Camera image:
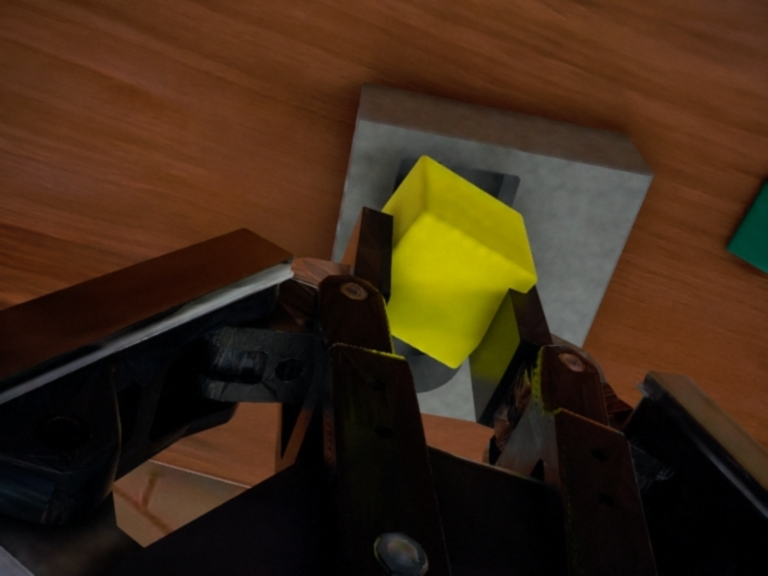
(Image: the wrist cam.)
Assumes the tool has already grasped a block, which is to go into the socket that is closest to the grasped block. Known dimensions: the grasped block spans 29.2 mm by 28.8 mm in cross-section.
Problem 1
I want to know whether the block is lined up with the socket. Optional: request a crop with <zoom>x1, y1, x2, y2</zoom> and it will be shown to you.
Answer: <zoom>320, 60, 620, 360</zoom>
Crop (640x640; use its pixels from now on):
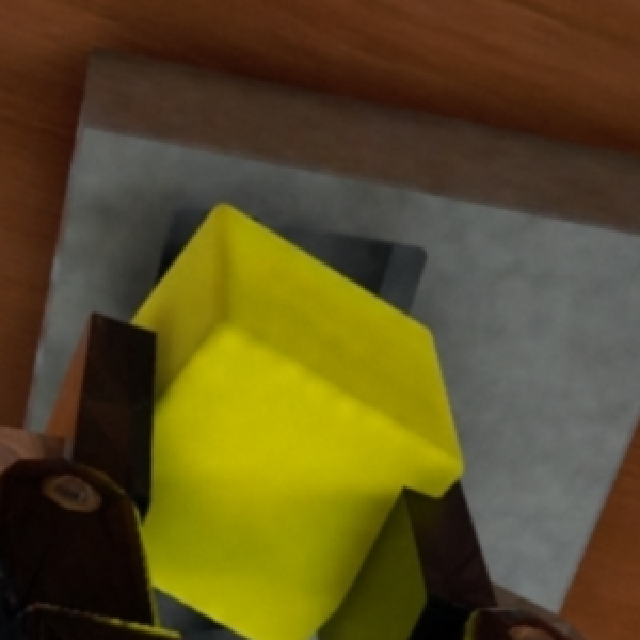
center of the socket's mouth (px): (271, 341)
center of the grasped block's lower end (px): (253, 360)
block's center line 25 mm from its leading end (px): (258, 477)
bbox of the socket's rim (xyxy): [123, 200, 429, 470]
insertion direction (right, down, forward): [0.02, -0.53, 0.85]
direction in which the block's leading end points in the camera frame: [0.04, -0.53, 0.84]
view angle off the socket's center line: 27°
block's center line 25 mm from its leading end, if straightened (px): (262, 477)
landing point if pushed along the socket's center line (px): (250, 325)
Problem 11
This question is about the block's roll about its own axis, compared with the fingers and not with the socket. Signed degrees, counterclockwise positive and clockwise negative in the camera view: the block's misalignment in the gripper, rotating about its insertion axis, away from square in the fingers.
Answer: -13°
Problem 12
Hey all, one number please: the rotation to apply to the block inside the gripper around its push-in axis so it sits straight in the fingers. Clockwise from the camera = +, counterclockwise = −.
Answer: -13°
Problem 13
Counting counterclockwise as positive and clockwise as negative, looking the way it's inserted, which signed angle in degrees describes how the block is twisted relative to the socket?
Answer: -22°
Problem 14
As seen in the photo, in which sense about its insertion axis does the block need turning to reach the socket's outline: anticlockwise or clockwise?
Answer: anticlockwise
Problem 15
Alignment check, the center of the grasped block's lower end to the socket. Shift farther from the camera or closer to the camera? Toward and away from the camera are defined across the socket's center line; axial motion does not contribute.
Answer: farther
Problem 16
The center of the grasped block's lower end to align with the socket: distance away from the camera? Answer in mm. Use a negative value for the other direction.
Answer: 2
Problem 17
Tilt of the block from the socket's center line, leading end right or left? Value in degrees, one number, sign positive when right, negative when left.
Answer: 1
